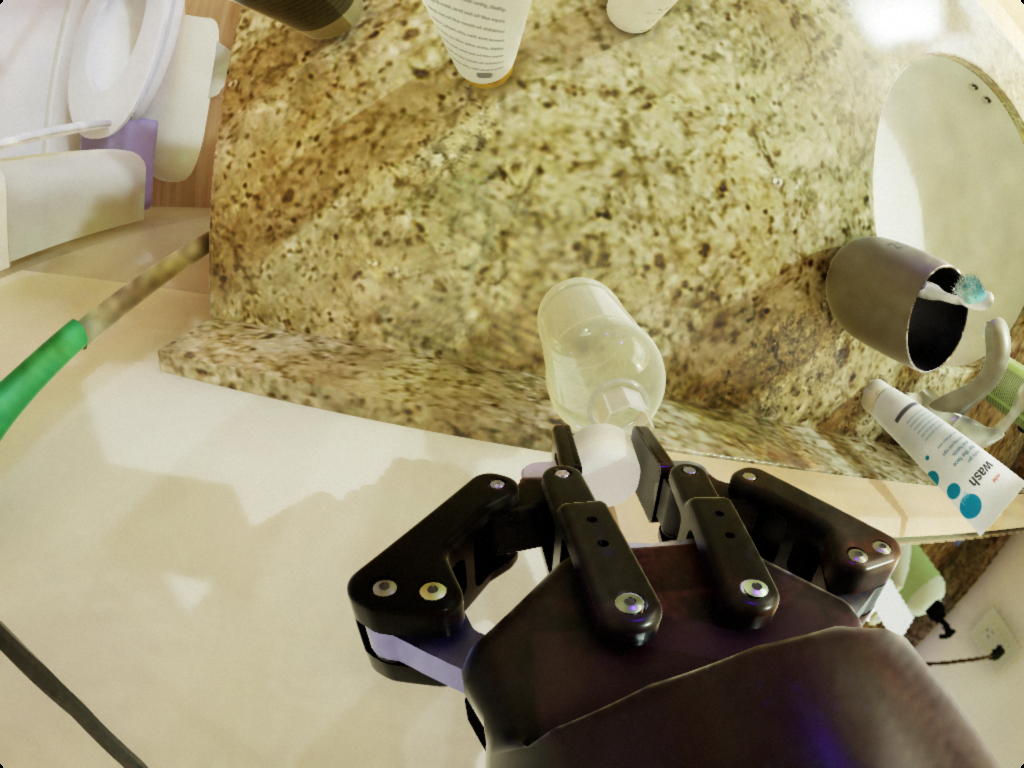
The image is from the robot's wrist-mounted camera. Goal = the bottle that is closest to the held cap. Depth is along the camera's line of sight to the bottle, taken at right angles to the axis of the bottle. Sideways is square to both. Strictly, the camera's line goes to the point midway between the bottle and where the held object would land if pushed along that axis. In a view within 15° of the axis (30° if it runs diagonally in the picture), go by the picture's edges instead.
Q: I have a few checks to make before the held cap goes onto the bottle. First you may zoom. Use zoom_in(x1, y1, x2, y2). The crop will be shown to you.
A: zoom_in(510, 350, 680, 520)
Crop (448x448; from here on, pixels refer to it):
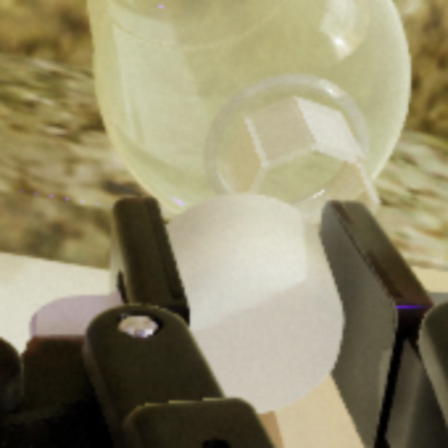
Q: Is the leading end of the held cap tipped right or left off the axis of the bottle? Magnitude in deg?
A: 1° right
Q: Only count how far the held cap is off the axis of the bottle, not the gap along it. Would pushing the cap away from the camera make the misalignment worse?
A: Yes
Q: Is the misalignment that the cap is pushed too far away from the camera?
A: Yes
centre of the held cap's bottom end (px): (234, 271)
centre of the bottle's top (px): (310, 207)
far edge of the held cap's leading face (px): (258, 337)
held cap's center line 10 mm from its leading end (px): (243, 310)
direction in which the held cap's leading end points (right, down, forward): [0.03, -0.44, 0.90]
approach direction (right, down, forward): [0.01, -0.43, 0.90]
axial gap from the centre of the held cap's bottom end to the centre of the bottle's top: 4.4 mm
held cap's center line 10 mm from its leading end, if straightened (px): (244, 310)
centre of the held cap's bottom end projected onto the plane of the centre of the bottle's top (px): (229, 254)
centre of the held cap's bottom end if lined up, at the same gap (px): (316, 223)
